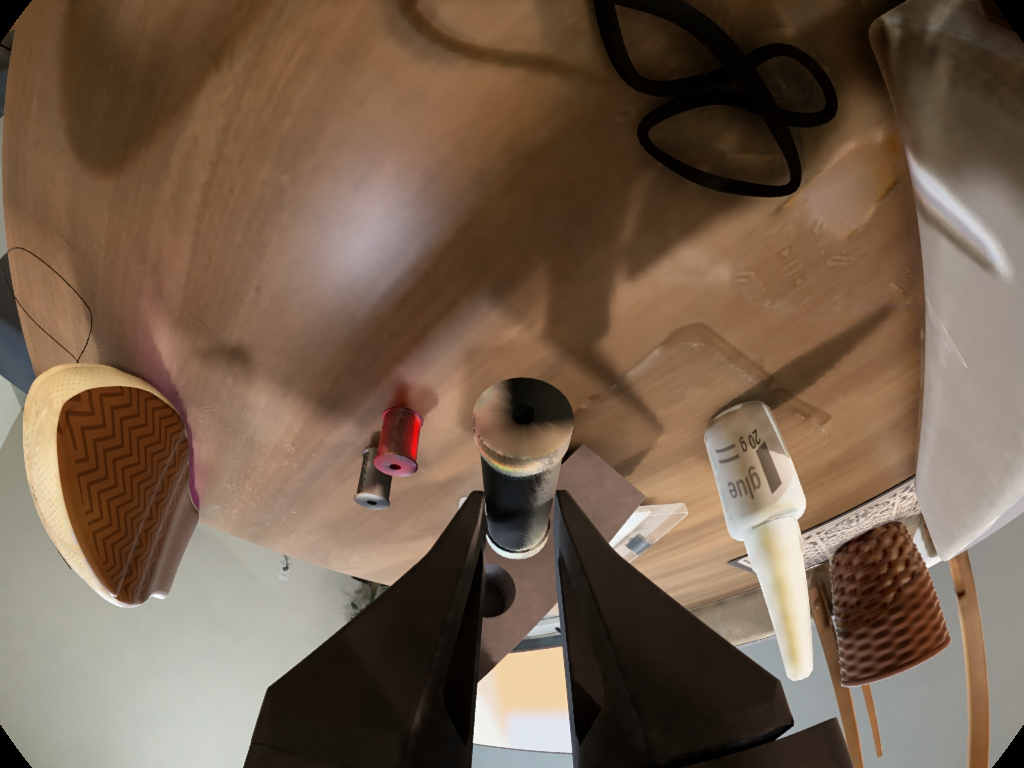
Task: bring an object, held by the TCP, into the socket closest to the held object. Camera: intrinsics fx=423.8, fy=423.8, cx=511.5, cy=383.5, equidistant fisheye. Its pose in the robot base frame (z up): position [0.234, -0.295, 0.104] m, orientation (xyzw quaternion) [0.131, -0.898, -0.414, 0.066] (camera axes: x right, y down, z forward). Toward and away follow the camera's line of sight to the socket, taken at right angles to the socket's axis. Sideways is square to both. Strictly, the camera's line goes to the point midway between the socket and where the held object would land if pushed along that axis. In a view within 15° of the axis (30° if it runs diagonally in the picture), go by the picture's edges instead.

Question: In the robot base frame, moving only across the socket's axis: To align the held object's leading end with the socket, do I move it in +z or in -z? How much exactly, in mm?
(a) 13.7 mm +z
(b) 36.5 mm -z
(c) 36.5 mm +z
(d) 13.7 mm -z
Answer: a
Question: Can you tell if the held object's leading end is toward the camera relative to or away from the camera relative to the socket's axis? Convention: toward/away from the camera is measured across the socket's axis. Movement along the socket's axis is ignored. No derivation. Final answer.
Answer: Away
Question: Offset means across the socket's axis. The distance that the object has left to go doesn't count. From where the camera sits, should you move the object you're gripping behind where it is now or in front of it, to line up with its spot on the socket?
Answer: In front
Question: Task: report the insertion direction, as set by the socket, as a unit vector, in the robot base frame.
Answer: [-0.12, 0.99, 0.00]
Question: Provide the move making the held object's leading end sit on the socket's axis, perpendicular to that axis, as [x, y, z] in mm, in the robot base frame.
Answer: [6.1, 0.8, 13.7]
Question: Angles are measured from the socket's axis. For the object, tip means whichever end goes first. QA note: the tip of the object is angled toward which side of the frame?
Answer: Right
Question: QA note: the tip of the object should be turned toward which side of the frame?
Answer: Left
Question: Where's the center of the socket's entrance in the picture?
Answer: (487, 590)
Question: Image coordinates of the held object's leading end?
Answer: (517, 530)
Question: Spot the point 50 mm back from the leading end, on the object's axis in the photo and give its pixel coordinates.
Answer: (521, 446)
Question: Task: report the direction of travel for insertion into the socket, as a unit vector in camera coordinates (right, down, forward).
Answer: [-0.17, 0.64, 0.75]
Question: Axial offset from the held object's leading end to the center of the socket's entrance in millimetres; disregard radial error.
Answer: Unclear from nearly end-on: probably 16 to 33 mm. A side view would help.
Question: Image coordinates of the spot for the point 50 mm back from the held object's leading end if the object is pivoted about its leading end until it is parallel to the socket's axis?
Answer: (557, 451)
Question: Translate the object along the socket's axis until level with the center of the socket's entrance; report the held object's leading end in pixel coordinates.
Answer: (503, 556)
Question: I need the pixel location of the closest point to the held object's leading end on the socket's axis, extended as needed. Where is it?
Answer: (498, 570)
